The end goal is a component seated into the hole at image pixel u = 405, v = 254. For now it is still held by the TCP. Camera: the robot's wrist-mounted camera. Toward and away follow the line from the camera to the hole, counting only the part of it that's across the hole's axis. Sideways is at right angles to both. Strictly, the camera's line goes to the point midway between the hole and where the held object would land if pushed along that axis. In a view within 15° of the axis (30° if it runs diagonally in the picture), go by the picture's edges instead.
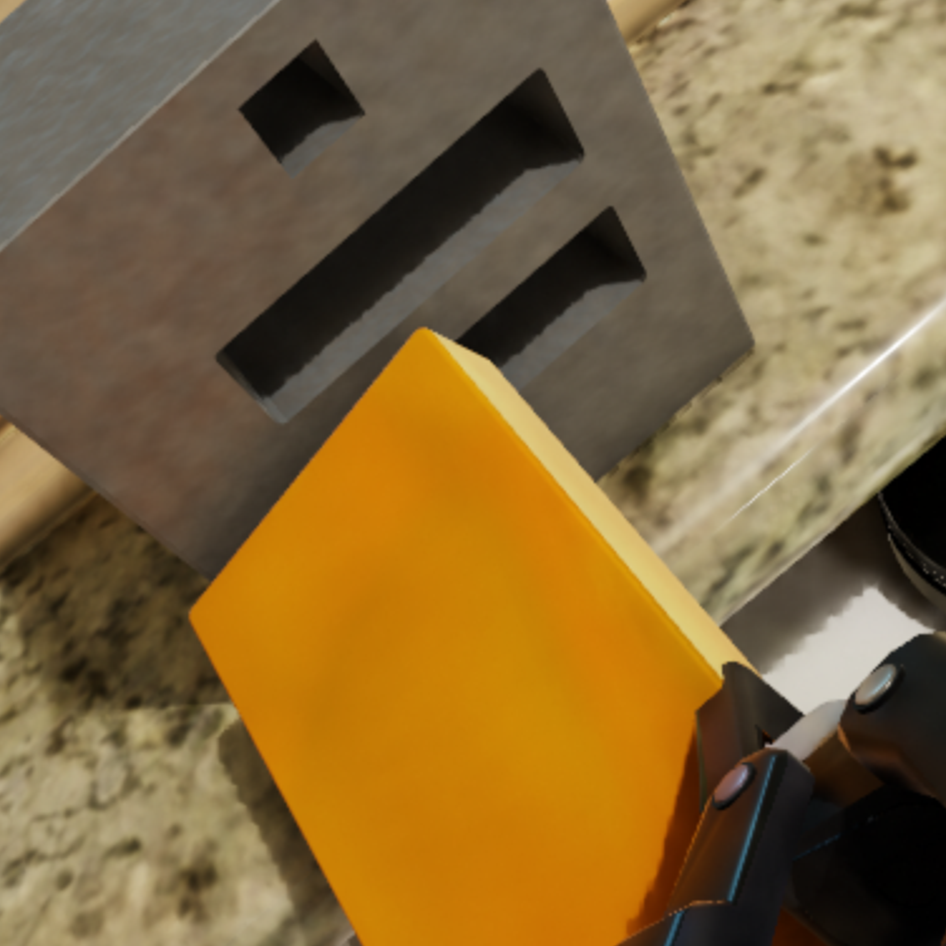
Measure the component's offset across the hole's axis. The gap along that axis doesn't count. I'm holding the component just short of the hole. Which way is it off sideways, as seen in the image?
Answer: Left.
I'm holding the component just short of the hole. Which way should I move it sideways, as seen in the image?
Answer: Right.
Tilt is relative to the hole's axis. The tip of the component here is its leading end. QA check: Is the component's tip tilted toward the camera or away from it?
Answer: The tip is tilted 7° toward the camera.
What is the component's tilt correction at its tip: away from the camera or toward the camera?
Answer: The tip needs 7° away from the camera.
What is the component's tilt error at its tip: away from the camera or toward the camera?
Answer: The tip is off by 7° toward the camera.
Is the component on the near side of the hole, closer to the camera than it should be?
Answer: No
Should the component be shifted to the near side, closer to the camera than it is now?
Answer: Yes
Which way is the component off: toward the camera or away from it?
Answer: Away from the camera, 20 mm.
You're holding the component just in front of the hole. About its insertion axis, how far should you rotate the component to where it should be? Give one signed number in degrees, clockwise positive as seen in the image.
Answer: +18°
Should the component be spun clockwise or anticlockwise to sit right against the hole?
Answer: clockwise
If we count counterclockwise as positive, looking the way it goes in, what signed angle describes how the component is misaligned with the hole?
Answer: 18°
